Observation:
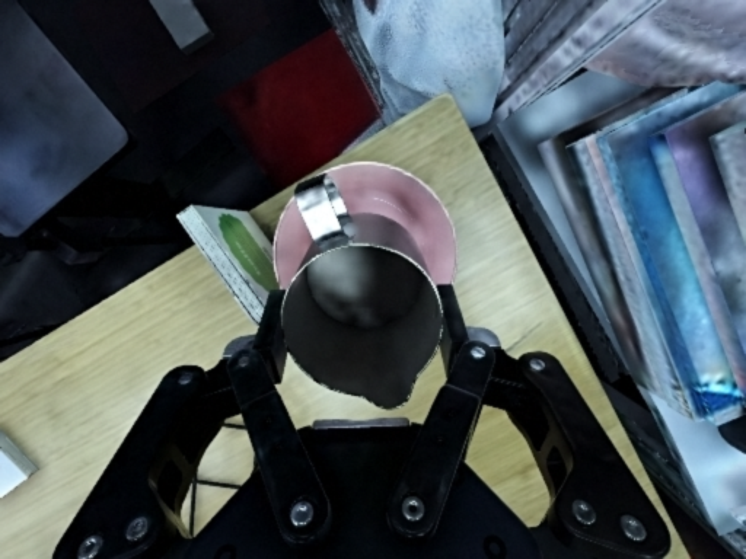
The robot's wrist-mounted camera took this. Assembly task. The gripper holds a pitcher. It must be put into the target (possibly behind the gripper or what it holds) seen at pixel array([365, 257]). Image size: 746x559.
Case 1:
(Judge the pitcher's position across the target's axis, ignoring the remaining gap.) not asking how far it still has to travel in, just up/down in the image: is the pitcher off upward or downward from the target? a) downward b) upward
a
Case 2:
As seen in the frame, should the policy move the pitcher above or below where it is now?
Above
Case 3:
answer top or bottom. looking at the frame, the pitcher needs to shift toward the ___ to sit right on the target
top
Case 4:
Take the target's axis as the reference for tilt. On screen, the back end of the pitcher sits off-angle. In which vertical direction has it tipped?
Down
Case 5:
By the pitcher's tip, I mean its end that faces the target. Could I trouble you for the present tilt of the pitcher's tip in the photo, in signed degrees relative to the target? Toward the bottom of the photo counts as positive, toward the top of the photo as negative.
-8°
